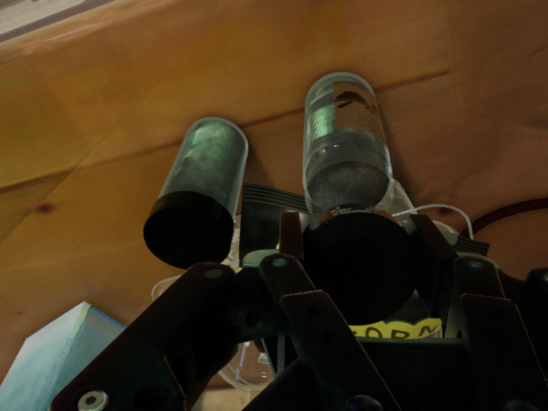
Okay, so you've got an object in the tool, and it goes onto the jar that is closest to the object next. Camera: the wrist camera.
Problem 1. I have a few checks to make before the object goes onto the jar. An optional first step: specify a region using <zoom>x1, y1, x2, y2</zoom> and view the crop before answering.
<zoom>260, 110, 530, 380</zoom>
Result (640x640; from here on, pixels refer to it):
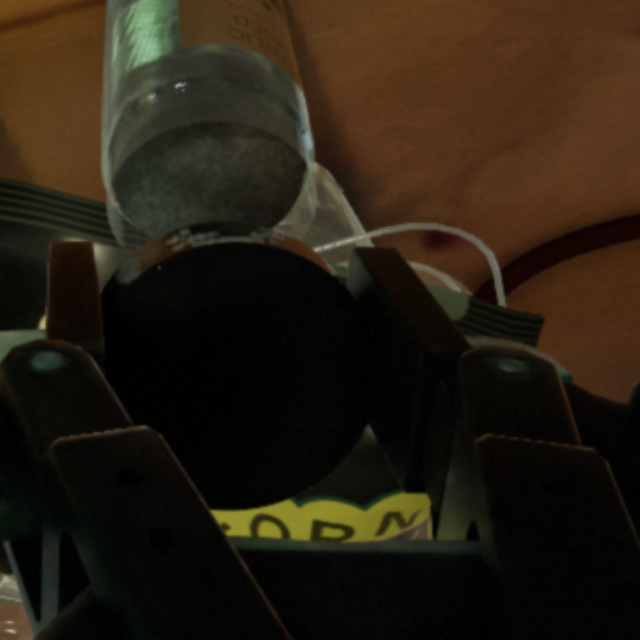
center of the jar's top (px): (208, 180)
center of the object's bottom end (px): (221, 350)
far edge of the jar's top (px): (214, 250)
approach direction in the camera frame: [0.07, -0.64, 0.76]
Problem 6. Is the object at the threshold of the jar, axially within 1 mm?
no
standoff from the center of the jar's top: 44 mm
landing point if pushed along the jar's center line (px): (206, 186)
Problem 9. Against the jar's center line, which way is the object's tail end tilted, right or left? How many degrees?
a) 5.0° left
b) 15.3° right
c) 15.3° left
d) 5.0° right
d
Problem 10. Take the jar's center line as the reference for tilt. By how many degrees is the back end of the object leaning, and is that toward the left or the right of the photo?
5.0°, toward the right.
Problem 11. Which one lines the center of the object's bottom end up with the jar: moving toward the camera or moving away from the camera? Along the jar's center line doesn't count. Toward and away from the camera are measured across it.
toward
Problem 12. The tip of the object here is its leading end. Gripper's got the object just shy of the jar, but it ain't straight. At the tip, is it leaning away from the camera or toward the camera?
Away
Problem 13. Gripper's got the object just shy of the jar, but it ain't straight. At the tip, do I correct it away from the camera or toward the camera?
Toward
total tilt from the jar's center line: 24.7°
